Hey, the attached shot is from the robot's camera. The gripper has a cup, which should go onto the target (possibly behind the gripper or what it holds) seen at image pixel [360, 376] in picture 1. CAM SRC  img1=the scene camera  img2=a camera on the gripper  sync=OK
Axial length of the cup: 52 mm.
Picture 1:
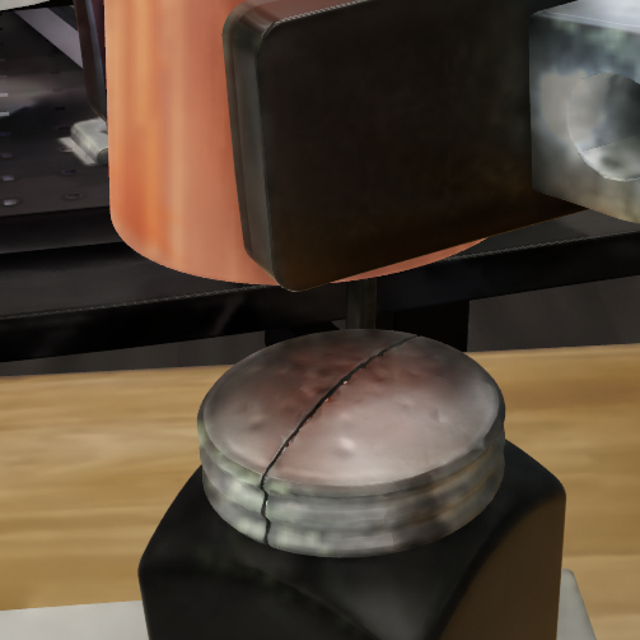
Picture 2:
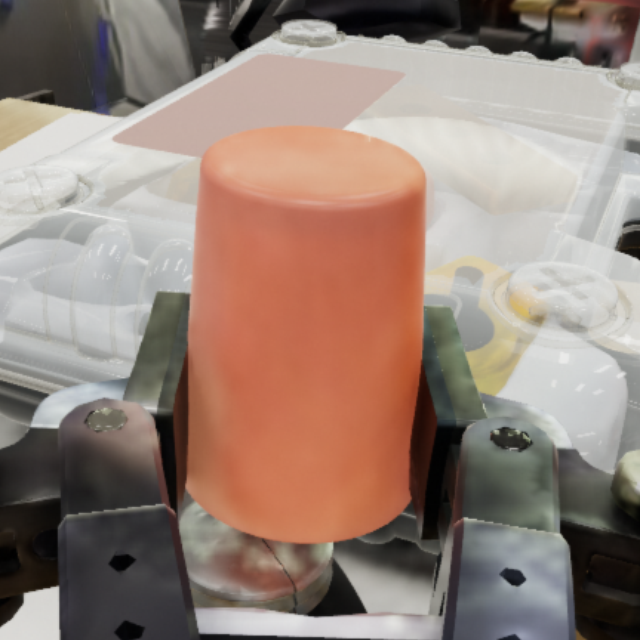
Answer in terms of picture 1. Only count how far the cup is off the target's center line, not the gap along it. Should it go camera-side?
Yes.
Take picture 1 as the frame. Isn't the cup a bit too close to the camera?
No
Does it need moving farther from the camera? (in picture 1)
No.
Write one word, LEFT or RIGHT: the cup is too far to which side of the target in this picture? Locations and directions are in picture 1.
LEFT
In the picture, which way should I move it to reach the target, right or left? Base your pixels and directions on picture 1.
right
